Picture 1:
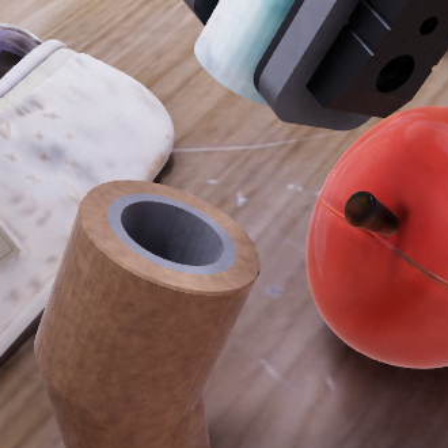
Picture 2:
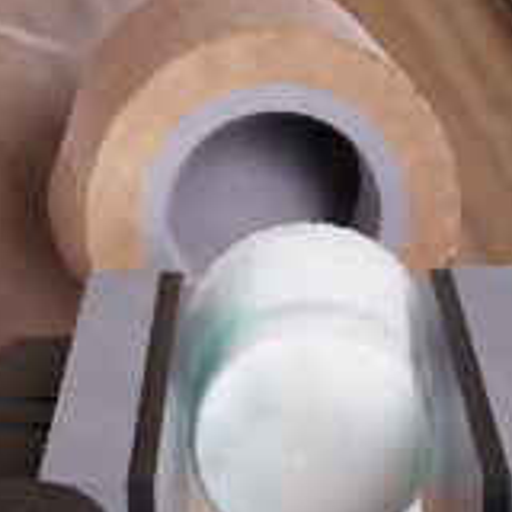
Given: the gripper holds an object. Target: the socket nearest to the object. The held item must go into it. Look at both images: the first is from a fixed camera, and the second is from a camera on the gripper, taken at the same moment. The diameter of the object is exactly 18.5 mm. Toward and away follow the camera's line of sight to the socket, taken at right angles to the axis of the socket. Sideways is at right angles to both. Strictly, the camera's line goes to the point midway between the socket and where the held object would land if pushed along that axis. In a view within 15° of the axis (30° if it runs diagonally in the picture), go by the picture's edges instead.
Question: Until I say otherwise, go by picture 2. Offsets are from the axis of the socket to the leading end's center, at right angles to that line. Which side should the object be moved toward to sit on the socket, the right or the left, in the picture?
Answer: right
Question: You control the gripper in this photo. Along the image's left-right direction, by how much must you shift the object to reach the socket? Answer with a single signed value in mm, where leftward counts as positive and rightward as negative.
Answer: -1.5 mm
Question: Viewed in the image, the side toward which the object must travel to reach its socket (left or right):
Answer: Right
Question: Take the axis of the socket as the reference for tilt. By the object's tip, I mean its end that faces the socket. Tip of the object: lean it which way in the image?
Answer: Left
